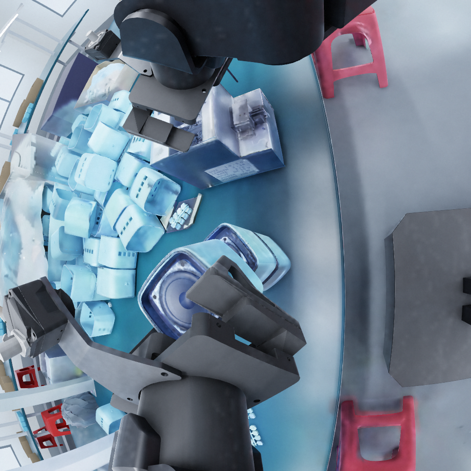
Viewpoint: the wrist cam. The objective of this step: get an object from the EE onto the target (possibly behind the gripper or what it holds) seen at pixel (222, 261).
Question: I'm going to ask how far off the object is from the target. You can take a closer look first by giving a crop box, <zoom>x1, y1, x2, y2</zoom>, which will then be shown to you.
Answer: <zoom>90, 190, 330, 430</zoom>
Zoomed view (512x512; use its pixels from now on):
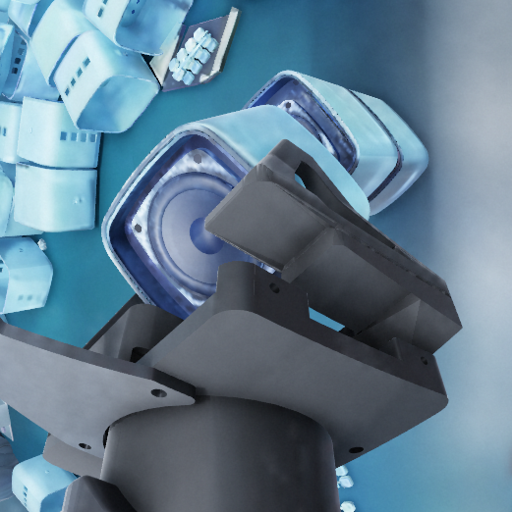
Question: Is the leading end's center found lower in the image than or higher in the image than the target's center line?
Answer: lower
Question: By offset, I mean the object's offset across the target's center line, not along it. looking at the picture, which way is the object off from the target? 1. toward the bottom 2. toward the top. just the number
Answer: 1
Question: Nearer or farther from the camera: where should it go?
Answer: farther
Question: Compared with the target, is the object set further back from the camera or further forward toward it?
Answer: Further forward
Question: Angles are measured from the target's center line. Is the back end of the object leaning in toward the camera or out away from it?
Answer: toward
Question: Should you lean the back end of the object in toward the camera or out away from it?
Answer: away
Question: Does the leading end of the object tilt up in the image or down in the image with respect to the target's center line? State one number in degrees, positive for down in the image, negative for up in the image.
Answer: -12
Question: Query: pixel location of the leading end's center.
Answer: (272, 203)
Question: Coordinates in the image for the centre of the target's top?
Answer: (282, 152)
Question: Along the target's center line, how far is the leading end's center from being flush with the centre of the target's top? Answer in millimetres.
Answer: 44.2 mm
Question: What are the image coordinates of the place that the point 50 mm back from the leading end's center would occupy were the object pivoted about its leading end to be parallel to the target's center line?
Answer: (200, 211)
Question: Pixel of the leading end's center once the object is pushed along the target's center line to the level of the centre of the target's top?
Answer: (316, 198)
